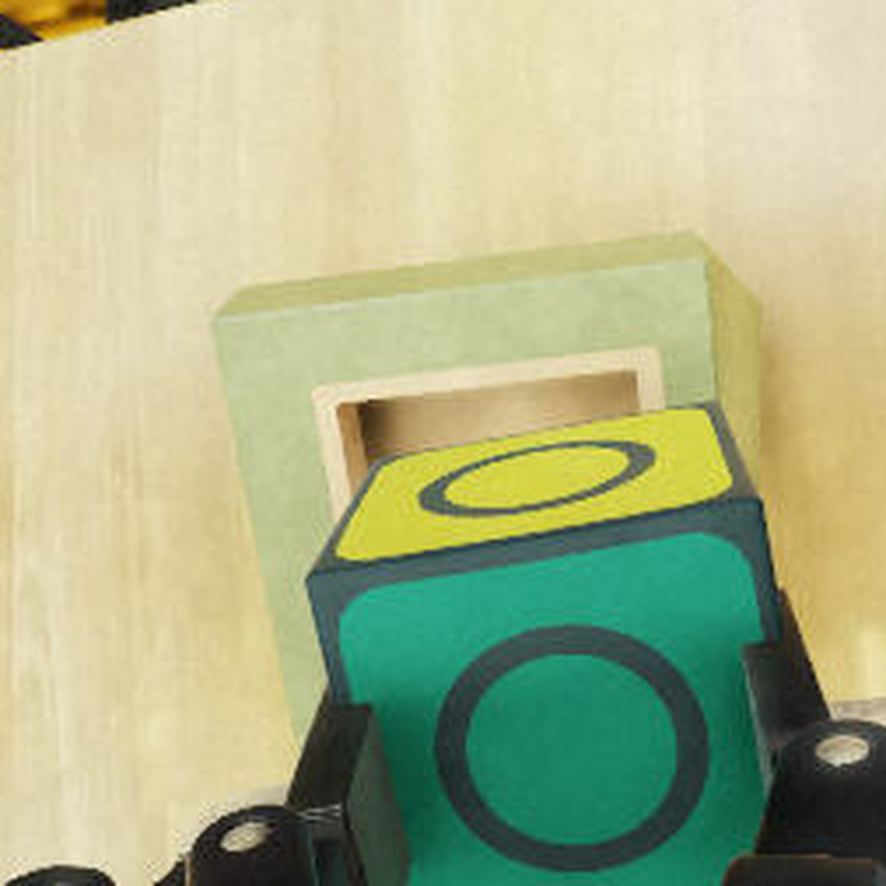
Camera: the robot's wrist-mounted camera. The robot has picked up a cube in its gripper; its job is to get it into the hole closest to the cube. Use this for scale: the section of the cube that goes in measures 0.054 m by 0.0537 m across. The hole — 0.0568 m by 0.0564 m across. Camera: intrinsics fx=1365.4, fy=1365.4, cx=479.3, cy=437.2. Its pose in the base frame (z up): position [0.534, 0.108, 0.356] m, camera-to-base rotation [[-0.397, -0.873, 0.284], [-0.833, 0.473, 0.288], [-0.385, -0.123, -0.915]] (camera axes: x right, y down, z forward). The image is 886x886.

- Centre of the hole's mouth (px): (505, 527)
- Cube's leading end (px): (575, 591)
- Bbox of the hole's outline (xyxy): [333, 367, 669, 673]
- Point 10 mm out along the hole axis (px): (503, 548)
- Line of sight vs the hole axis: 23°
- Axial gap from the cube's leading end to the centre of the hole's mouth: 45.7 mm
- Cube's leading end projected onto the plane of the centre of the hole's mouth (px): (572, 487)
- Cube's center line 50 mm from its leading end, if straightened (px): (582, 768)

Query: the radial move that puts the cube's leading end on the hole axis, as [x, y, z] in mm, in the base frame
[-0.9, 14.9, 0.8]

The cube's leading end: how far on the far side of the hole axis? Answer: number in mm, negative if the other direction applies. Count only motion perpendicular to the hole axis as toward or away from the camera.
-8.5

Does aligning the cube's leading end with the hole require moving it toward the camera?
No

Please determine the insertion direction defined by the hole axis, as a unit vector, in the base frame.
[0.53, 0.08, -0.85]

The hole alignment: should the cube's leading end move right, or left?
Left

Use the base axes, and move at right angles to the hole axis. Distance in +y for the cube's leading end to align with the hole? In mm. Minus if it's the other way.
+14.9

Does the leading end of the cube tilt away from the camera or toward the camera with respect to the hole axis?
Away

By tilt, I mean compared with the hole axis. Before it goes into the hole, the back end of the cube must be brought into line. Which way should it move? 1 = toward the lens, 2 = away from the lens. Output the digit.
2

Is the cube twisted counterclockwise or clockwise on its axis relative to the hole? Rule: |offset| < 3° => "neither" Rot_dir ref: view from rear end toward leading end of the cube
Counterclockwise

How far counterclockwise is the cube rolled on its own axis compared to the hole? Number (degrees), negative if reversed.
+4
